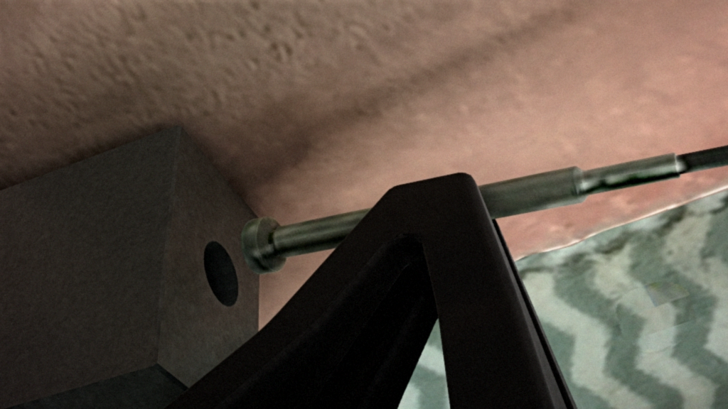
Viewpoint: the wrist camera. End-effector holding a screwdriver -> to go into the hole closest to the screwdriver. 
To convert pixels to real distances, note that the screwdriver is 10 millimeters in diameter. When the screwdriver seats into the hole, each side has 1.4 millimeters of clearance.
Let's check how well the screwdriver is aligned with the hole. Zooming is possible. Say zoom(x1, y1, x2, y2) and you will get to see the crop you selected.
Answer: zoom(110, 110, 370, 370)
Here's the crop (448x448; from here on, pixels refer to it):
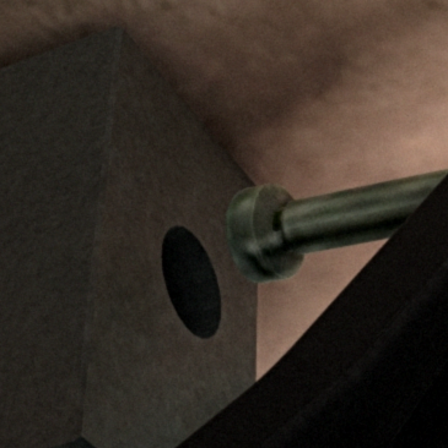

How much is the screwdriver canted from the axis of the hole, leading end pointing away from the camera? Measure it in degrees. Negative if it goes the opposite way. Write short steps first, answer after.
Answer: If it were straight, the screwdriver would be seen about 67° from end-on
It's seen about 57° from end-on
Its rear end leans 67 - 57 = 10° nearer to the camera, so its leading end points further from the camera
Answer: +10

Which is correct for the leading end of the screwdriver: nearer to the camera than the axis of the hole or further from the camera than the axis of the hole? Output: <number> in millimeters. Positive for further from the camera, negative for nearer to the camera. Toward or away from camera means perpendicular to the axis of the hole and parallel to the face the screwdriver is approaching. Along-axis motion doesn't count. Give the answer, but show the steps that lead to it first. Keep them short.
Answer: Leading end at (247, 236), hole at (192, 282)
Gap along the axis ≈ 9.9 mm
Pushed straight in, it lands at (165, 263)
Its miss has a component of 20.4 px nearer to the camera
Scale that way ≈ 4.08 px/mm
Offset = 20.4 / 4.08 = 5.0 mm
Answer: -5.0

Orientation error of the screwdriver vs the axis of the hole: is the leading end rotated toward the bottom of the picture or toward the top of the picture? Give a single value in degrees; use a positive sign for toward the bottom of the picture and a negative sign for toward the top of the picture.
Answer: -6

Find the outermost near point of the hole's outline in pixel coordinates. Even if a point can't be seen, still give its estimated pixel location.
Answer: (167, 290)

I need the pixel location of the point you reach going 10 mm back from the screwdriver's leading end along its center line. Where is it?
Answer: (329, 221)

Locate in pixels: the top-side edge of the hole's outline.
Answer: (174, 225)

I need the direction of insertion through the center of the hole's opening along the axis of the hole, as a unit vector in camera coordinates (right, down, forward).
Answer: [-0.92, 0.30, 0.26]

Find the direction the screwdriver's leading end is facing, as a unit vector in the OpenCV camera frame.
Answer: [-0.88, 0.18, 0.43]

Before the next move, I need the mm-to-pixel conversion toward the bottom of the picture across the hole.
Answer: 9.1

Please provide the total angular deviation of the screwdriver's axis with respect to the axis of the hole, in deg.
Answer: 12
